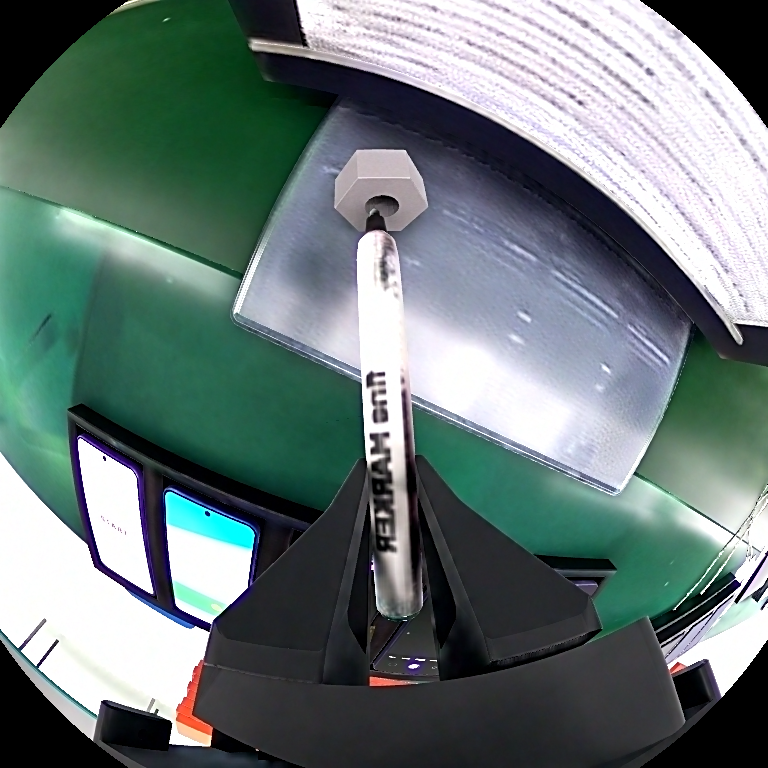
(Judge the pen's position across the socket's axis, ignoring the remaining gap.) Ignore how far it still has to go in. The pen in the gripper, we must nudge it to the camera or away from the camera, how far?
Away from the camera, 2 mm.

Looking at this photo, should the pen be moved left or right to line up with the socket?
It should be moved right.

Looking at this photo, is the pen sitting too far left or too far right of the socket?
It's sitting too far left.

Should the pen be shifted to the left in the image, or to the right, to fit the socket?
It should be shifted to the right.
